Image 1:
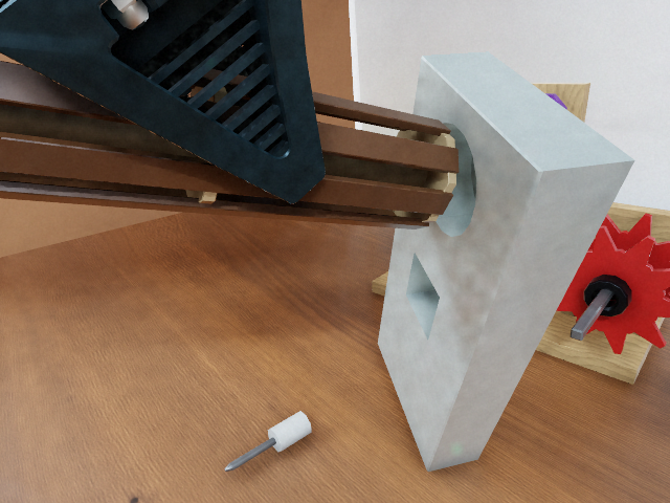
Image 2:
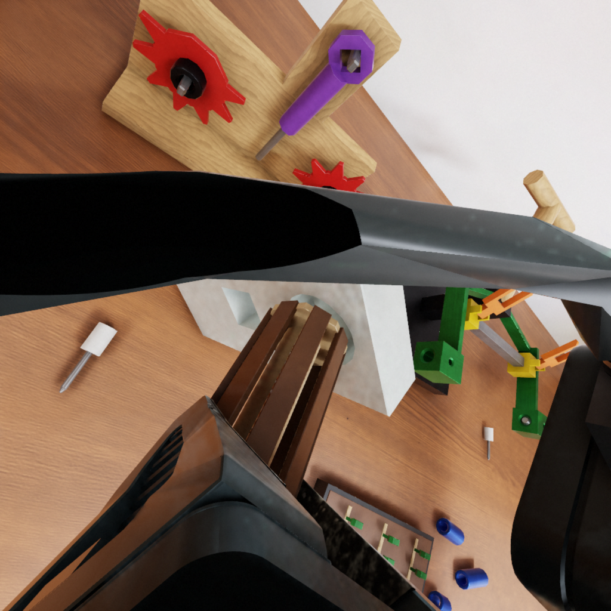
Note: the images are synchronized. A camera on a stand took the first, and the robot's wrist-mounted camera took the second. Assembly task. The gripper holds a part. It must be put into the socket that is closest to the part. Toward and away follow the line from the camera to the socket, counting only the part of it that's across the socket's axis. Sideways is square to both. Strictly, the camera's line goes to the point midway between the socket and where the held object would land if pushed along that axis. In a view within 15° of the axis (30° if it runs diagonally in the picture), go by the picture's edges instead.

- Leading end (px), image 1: (420, 174)
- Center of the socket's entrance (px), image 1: (447, 180)
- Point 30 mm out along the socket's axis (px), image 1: (375, 189)
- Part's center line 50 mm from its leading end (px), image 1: (307, 157)
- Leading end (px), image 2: (305, 334)
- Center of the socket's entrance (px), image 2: (318, 331)
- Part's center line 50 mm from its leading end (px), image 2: (261, 424)
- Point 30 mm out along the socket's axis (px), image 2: (278, 367)
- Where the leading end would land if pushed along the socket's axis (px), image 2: (317, 323)
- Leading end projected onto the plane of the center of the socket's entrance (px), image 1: (442, 172)
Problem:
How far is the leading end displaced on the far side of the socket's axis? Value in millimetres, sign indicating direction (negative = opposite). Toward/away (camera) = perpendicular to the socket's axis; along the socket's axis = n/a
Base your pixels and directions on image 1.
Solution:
4
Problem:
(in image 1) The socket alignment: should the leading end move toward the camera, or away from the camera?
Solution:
Toward
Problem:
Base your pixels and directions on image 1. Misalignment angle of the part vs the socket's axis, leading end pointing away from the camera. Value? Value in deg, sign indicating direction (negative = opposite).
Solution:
16.6
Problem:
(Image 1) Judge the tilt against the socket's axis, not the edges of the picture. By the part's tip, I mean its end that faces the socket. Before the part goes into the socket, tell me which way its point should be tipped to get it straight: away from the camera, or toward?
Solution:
Toward
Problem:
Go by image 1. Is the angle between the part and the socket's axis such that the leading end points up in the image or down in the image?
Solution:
Down
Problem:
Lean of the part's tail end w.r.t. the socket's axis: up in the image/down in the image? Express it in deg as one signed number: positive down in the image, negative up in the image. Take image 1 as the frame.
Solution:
-11.4
